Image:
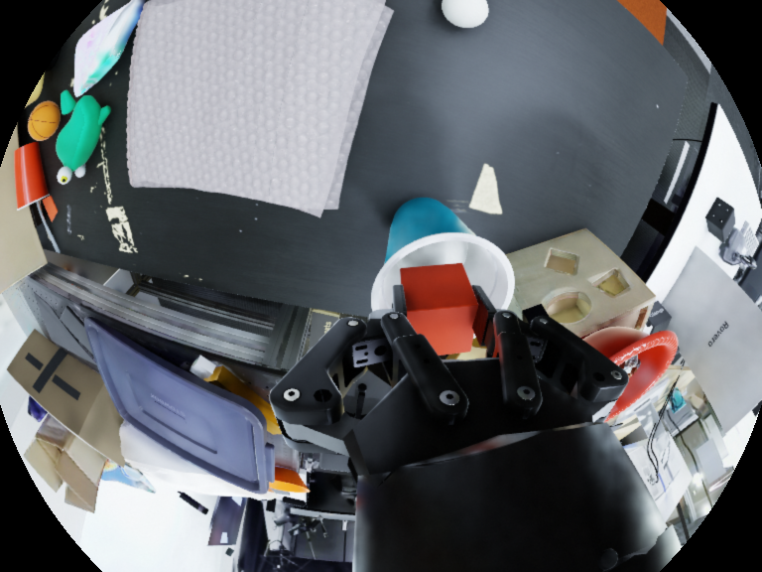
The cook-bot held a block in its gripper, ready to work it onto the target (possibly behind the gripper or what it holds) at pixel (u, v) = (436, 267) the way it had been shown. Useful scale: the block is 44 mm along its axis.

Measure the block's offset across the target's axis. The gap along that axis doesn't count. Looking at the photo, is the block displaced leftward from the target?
Yes

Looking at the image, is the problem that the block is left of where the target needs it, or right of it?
It's left of it.

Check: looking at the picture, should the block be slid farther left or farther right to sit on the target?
Farther right
